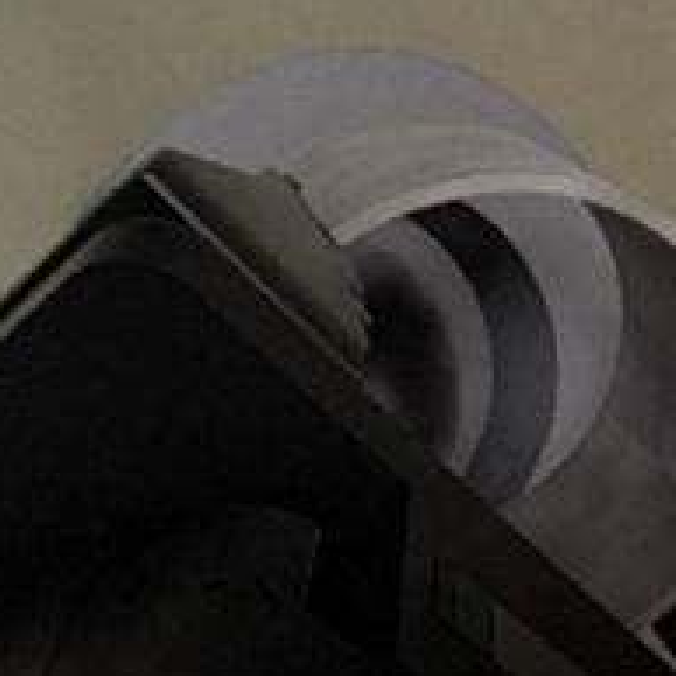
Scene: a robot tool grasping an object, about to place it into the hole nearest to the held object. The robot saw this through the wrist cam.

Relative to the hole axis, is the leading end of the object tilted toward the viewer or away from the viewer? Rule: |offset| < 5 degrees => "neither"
away
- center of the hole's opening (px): x=399, y=372
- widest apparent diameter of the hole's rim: 385 px
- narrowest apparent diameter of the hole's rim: 344 px
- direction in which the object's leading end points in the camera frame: [-0.22, -0.26, 0.94]
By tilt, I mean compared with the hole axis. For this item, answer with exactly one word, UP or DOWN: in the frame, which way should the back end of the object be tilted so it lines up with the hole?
UP
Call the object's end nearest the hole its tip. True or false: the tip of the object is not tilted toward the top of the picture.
False
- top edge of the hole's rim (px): x=395, y=180
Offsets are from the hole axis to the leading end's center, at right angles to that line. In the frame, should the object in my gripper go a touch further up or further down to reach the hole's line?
down
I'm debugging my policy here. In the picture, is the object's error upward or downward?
Upward
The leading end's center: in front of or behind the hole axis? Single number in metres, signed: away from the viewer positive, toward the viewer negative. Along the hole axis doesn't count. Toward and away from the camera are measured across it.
-0.0123
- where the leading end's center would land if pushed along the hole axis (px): x=345, y=349
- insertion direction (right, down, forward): [-0.47, 0.11, 0.88]
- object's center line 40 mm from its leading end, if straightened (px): x=553, y=337
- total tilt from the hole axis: 26 degrees
